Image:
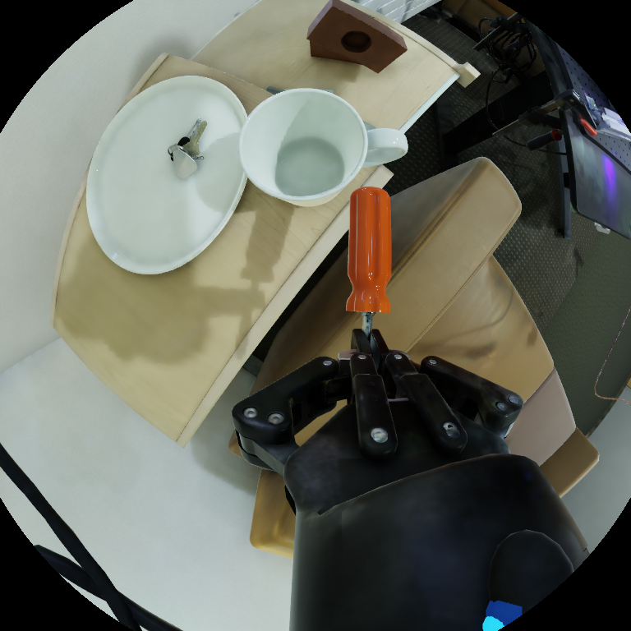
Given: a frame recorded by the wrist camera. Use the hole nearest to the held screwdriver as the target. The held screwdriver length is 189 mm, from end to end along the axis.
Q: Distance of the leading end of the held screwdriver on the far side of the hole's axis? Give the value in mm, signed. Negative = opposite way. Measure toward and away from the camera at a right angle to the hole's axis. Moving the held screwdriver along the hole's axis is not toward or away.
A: 9.1
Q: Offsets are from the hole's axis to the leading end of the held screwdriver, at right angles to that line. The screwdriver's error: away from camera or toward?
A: Away from the camera.
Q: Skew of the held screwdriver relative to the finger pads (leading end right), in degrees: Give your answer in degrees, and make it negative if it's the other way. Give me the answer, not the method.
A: 1
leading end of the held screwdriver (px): (369, 192)
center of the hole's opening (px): (356, 42)
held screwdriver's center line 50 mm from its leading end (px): (369, 259)
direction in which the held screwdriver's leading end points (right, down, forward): [0.05, -1.00, -0.02]
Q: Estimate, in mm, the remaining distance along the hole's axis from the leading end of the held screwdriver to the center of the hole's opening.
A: Hard to tell at this size: probably 190 to 224 mm. A closer look would help.
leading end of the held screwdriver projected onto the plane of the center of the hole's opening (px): (359, 48)
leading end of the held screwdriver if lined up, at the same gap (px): (366, 187)
